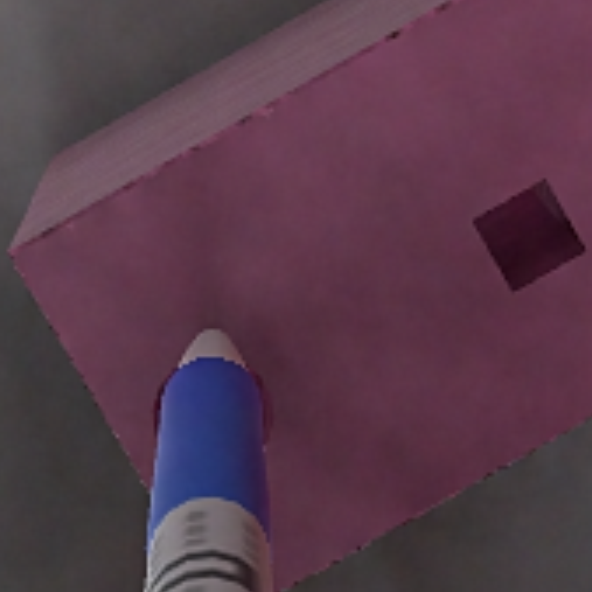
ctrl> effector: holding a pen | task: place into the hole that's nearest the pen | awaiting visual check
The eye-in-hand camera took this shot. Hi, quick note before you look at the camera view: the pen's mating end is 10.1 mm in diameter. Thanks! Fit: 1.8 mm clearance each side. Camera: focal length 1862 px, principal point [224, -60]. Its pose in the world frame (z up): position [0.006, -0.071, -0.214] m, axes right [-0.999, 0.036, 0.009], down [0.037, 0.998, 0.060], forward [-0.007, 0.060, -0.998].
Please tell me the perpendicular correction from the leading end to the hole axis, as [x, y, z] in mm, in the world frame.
[0.2, 8.7, 0.0]

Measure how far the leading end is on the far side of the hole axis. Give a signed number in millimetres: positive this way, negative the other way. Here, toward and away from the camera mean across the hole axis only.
-9

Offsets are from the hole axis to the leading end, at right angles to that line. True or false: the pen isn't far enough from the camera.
True

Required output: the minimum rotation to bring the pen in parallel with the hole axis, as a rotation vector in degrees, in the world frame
[0, 0, 0]

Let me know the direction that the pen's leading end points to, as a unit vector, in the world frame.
[-0.01, 0.00, -1.00]

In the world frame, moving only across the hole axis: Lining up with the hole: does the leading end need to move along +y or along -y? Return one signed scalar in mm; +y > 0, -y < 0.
9

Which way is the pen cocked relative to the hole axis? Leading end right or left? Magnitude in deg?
0 degrees

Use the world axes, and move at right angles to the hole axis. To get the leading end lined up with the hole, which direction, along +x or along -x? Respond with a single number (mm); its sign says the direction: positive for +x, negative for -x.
0
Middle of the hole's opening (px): [213, 414]
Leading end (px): [212, 347]
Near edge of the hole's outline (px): [212, 354]
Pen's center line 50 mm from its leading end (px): [209, 507]
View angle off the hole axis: 18 degrees
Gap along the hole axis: 3 mm
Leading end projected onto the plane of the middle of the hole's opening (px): [212, 340]
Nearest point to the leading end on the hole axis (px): [213, 423]
